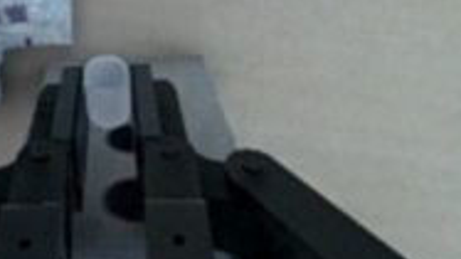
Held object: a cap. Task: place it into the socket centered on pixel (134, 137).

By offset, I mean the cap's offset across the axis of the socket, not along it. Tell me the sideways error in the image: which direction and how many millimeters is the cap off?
Left, 7.6 mm

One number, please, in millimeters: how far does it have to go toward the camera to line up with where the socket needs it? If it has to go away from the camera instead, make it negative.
-8.9 mm

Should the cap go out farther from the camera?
Yes

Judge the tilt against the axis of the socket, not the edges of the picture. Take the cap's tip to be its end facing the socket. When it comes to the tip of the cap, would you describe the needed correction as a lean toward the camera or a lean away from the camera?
Toward

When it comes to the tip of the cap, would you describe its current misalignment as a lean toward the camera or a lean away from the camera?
Away

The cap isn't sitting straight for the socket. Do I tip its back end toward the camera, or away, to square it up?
Away
